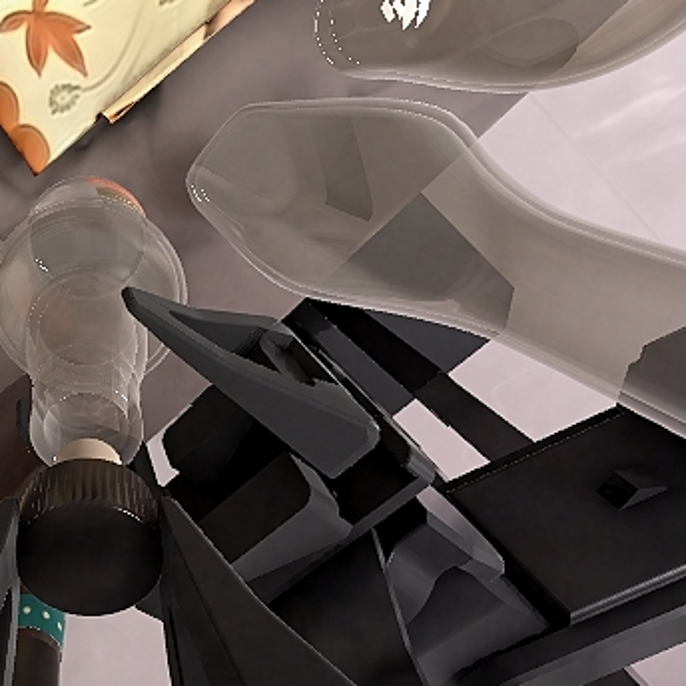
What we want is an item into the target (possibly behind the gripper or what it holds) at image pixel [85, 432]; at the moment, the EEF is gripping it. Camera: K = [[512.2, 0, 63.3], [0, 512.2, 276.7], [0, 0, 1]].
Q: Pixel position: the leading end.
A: (87, 463)

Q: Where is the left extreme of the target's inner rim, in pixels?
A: (42, 432)

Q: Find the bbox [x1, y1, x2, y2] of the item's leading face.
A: [54, 435, 120, 489]

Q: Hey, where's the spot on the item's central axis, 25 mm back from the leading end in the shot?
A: (88, 553)

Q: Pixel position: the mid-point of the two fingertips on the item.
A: (88, 522)

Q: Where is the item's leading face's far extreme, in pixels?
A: (87, 489)

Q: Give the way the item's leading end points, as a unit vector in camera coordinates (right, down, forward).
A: [0.03, -0.33, 0.94]

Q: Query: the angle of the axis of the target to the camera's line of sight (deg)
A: 35 deg

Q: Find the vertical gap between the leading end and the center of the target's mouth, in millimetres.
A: 15 mm

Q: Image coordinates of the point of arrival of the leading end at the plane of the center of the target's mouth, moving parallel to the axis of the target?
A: (87, 426)

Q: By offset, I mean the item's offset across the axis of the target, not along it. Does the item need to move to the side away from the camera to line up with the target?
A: Yes

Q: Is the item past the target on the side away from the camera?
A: No
